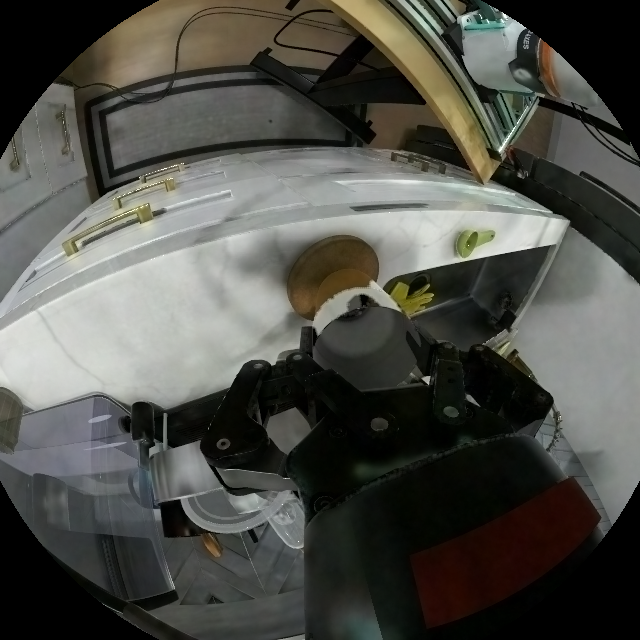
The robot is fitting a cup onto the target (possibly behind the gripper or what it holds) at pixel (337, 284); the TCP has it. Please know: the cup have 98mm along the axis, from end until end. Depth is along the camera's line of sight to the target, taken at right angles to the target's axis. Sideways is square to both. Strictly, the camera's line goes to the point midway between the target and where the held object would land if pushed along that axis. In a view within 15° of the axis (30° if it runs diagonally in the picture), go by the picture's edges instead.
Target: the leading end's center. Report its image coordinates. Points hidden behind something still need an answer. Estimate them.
(346, 295)

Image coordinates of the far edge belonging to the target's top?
(356, 309)

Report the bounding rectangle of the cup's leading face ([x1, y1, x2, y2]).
[321, 270, 371, 317]

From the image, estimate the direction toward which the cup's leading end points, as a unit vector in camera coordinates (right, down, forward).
[-0.04, -0.47, 0.88]

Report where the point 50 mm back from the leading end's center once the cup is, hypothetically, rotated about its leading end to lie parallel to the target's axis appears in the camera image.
(374, 331)

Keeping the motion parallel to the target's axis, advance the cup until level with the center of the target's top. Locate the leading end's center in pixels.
(337, 284)

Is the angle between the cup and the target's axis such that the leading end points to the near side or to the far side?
Far side

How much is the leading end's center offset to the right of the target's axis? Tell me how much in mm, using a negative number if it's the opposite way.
0.4

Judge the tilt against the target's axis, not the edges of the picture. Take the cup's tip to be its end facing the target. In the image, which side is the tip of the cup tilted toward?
Right

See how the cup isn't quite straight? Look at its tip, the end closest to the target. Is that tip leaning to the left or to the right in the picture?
Right
